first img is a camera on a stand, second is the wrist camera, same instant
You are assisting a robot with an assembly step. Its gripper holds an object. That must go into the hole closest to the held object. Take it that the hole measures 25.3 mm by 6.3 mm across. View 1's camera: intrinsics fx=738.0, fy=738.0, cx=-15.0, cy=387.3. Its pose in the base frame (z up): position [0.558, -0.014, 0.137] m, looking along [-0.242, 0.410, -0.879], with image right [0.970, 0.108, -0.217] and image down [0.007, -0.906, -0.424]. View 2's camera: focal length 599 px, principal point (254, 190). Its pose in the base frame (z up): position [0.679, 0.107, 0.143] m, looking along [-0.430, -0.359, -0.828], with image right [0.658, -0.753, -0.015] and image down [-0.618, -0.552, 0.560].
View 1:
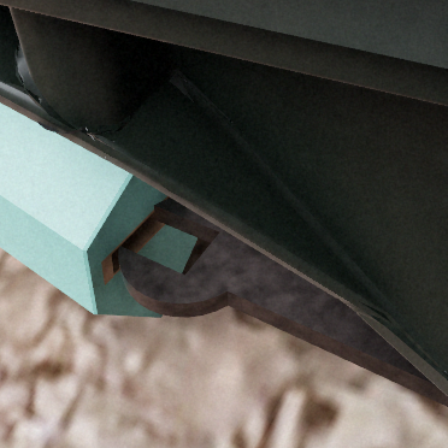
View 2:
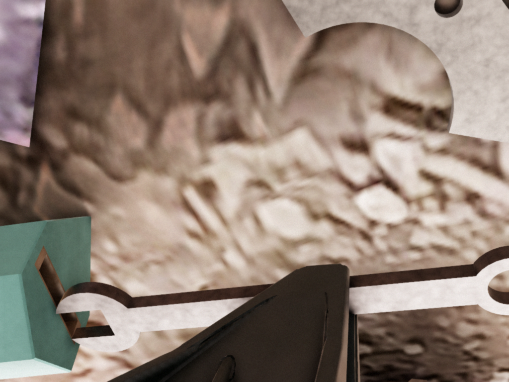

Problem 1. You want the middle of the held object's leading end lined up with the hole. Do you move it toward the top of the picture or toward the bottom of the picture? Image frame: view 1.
up
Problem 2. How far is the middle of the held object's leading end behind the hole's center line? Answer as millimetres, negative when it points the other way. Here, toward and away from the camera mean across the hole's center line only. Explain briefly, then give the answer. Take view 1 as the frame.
View 1: leading end at (138, 232), hole at (159, 217)
View 2: leading end at (66, 321), hole at (59, 296)
Let g be the gap along the axis, d the offset away from view 1's camera, and s the offset downward in view 1
s ≈ 4.0 mm
In view 1 it looks -1.7 mm out along the axis: 0.92 g + 0.4 d - 0.01 s = -1.7
In view 2 it looks 6.7 mm across the axis (down is positive): -0.95 d + 0.33 s = 6.7
Solving: g = 0.7 mm, d = -5.7 mm
=> -5.7
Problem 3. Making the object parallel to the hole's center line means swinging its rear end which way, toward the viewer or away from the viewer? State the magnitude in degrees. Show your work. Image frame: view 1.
If it were straight, the object would be seen about 66° from end-on
It's seen about 63° from end-on
Its rear end leans 66 - 63 = 3° toward the viewer, so its leading end points away from the viewer
=> away, 3 degrees
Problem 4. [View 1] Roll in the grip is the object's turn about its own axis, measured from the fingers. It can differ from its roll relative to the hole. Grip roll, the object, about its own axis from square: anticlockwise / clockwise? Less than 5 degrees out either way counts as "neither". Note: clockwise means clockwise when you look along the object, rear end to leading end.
neither
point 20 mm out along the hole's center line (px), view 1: (251, 273)
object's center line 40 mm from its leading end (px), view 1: (359, 328)
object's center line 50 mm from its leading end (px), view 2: (241, 305)
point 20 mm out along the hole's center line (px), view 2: (130, 288)
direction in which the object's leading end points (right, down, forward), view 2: [-0.96, 0.13, 0.24]
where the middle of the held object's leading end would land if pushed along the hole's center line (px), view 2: (64, 321)
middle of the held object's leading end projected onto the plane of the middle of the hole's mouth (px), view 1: (135, 230)
